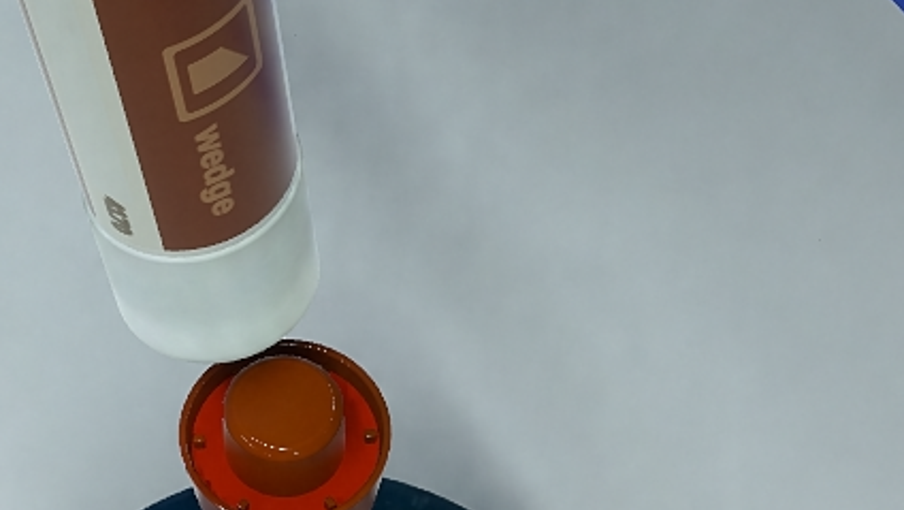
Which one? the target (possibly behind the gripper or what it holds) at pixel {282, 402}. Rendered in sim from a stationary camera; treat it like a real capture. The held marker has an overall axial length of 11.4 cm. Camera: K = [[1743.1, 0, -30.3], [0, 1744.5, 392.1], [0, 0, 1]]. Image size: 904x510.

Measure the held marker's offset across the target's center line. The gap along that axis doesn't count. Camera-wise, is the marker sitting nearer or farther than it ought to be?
farther
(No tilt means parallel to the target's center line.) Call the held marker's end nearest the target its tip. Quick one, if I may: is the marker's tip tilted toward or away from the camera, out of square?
Toward
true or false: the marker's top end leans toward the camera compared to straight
false
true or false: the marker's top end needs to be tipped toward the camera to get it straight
true
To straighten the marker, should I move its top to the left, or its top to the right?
Top to the right
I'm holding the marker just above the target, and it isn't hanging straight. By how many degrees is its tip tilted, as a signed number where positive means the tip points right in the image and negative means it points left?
4.5°
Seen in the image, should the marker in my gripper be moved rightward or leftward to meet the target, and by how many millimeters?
Rightward, 4.9 mm
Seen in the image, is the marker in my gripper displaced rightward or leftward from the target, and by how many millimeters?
Leftward, 4.9 mm
